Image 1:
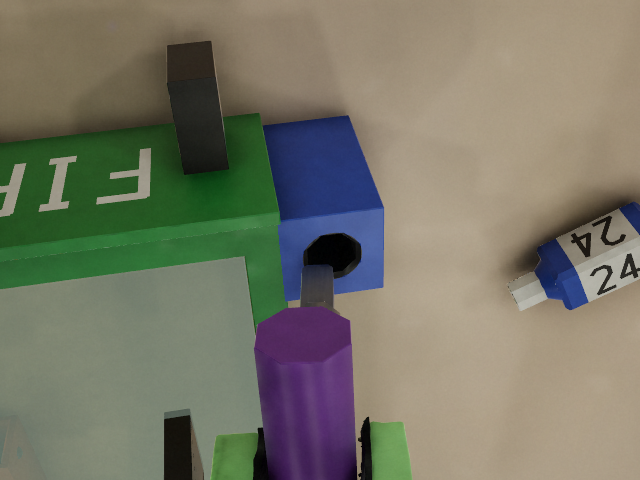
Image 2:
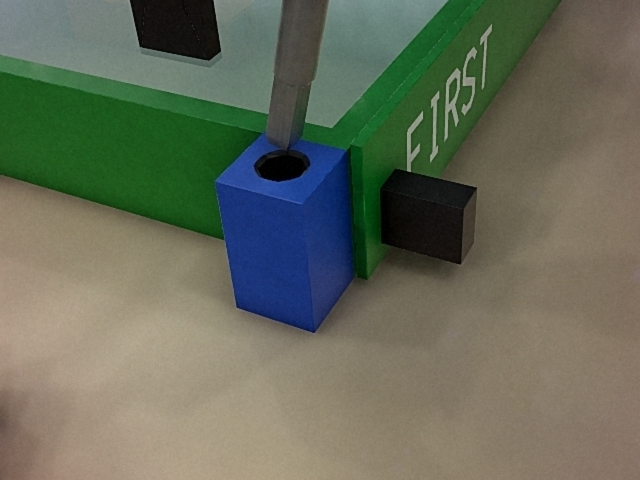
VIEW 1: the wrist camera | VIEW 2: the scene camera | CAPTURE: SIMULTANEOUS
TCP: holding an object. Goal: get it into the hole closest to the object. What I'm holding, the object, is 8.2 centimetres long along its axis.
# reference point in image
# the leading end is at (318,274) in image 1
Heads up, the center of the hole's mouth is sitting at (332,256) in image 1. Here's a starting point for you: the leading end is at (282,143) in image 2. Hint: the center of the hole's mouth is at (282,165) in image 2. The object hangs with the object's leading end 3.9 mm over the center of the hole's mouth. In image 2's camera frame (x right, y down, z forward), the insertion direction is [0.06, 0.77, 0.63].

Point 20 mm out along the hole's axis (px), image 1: (346,308)
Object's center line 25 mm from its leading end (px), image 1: (317,329)
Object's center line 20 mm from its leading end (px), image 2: (292,80)
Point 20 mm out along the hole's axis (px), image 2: (275,103)
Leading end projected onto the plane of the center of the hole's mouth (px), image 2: (283,155)
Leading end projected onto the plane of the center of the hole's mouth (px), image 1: (315,264)

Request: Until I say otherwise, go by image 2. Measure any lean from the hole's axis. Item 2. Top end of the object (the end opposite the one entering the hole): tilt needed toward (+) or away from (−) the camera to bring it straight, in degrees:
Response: 2°

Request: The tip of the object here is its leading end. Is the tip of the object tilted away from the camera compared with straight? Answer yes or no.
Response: no

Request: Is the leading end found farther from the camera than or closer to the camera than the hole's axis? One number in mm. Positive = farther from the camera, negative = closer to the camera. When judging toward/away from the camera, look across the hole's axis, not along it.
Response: 5.0

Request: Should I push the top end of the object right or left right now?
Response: Left

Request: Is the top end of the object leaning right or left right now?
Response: Right
